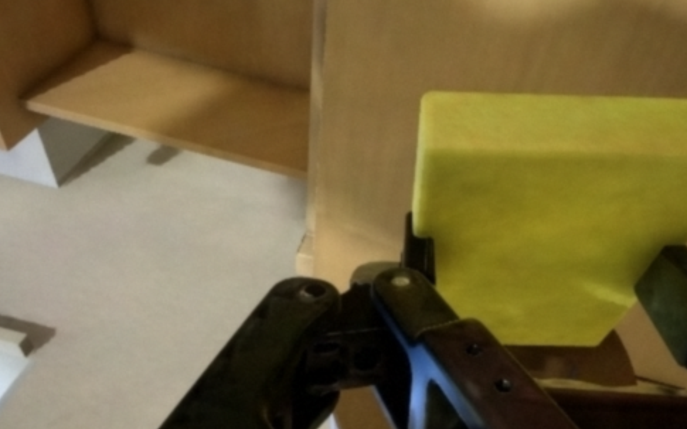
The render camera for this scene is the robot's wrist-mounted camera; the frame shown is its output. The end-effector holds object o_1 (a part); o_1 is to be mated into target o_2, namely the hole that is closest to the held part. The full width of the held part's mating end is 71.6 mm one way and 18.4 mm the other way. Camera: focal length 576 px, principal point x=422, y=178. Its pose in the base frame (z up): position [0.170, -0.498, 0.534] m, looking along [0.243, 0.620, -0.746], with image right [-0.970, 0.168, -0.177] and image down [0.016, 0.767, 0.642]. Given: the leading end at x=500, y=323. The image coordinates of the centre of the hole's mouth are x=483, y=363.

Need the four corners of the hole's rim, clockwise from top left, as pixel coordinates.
x=396, y=323, x=577, y=360, x=578, y=406, x=385, y=365
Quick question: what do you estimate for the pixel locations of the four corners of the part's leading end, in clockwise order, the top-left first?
x=405, y=299, x=589, y=302, x=598, y=347, x=405, y=345
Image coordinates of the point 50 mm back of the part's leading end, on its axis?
x=527, y=259
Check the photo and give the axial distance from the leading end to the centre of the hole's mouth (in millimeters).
16.9 mm
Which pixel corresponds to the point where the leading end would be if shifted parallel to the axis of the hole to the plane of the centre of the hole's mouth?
x=493, y=348
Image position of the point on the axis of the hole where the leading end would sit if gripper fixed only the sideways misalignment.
x=489, y=338
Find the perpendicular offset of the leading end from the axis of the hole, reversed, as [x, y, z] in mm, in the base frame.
[3.3, -0.8, 7.4]
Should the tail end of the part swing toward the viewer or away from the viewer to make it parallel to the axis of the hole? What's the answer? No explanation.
Away
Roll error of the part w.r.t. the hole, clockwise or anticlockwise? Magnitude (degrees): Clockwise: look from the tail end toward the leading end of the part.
Anticlockwise, 12°
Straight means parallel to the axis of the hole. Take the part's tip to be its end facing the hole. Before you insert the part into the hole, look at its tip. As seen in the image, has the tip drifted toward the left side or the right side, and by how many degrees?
The left side, 3 degrees
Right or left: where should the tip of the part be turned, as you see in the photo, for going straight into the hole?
right
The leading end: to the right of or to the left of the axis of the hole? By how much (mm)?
Right, 2.4 mm
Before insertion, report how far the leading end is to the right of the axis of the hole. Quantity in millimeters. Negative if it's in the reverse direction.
2.4
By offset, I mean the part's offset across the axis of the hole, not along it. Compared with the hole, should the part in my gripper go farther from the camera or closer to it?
It should go closer to the camera.
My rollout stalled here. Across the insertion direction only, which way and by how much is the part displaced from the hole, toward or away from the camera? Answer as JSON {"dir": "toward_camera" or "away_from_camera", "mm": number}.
{"dir": "away_from_camera", "mm": 7.8}
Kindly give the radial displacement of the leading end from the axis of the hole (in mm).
8.2 mm
